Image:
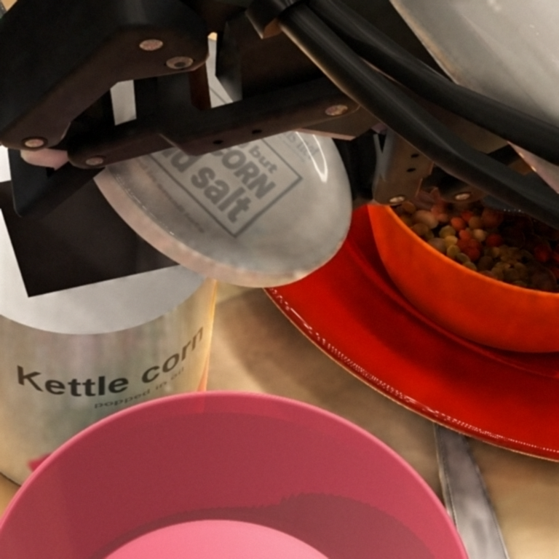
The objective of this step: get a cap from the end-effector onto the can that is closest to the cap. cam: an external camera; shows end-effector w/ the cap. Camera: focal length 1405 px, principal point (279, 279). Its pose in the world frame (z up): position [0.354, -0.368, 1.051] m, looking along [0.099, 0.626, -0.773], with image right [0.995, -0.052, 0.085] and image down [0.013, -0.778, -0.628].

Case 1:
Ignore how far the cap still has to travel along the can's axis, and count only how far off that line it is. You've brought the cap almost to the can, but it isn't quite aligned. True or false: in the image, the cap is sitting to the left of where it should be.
False
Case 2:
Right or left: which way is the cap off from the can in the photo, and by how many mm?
Right, 33 mm
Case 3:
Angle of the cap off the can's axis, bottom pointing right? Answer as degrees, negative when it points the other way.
-27
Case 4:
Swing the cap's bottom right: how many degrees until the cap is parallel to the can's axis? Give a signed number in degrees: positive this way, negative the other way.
27
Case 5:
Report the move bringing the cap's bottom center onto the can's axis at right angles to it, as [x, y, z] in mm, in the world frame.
[-32.8, 0.0, 0.0]
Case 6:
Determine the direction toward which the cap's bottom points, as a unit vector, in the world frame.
[-0.45, 0.01, -0.89]
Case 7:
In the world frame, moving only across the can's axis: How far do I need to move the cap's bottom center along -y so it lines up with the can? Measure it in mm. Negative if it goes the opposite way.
0
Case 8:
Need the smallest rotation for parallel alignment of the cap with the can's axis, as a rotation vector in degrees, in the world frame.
[0, -27, 0]
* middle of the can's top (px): (84, 223)
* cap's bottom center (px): (211, 162)
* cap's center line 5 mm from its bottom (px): (220, 150)
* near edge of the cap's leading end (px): (213, 280)
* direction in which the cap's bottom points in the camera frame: [-0.52, 0.55, 0.65]
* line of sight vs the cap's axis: 51°
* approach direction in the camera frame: [-0.08, 0.63, 0.77]
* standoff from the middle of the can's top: 24 mm
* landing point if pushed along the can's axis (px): (207, 225)
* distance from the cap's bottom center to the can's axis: 33 mm
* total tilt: 27°
